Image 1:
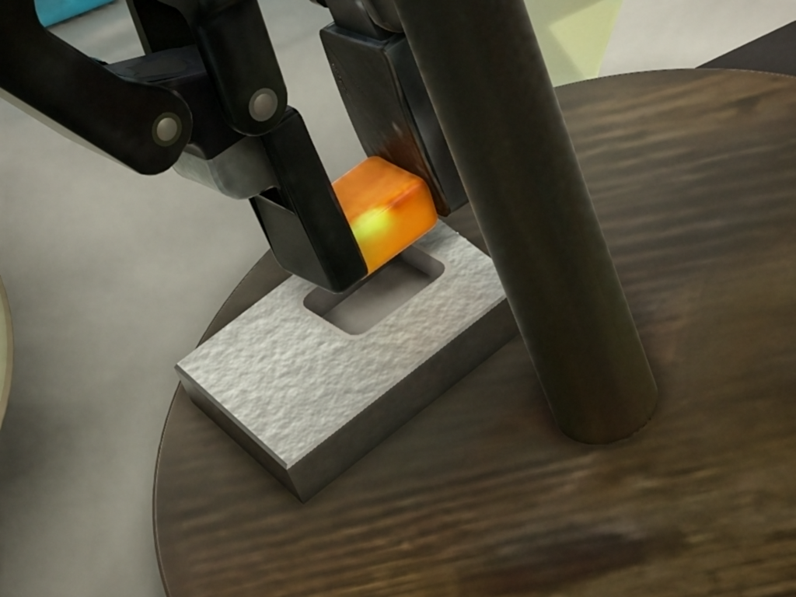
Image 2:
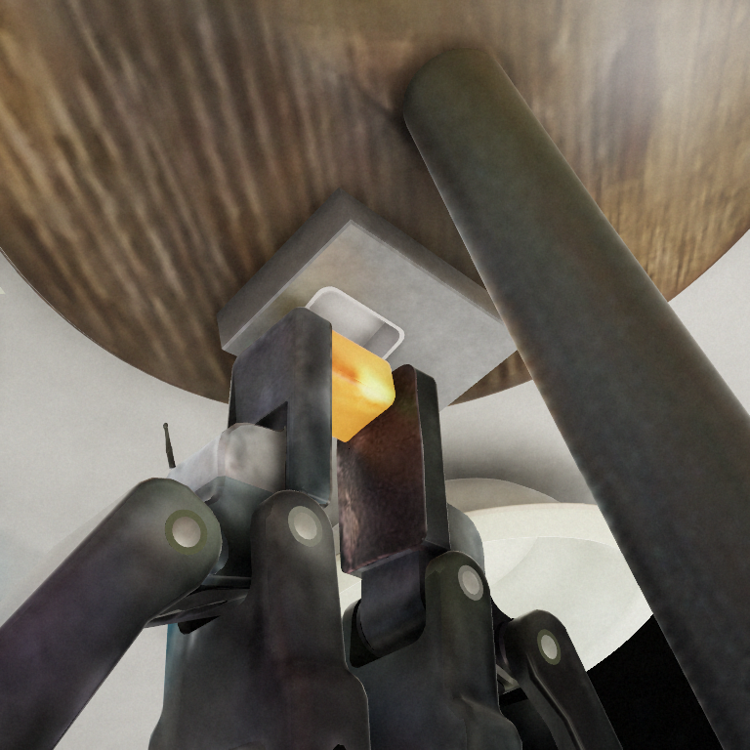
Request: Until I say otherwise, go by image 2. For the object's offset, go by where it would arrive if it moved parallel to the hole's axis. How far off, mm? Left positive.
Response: 3.4 mm
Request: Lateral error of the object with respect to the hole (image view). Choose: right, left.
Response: Left
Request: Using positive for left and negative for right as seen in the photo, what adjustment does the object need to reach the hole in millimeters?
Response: -3.4 mm
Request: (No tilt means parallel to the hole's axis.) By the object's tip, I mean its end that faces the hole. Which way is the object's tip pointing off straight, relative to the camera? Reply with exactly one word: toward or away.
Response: toward
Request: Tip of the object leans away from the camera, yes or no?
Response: No
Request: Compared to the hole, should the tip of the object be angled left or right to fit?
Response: Left.
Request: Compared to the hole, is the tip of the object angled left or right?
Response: Right.
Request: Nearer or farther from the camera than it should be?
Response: nearer
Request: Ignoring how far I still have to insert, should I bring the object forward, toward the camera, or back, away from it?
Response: I should bring it back.
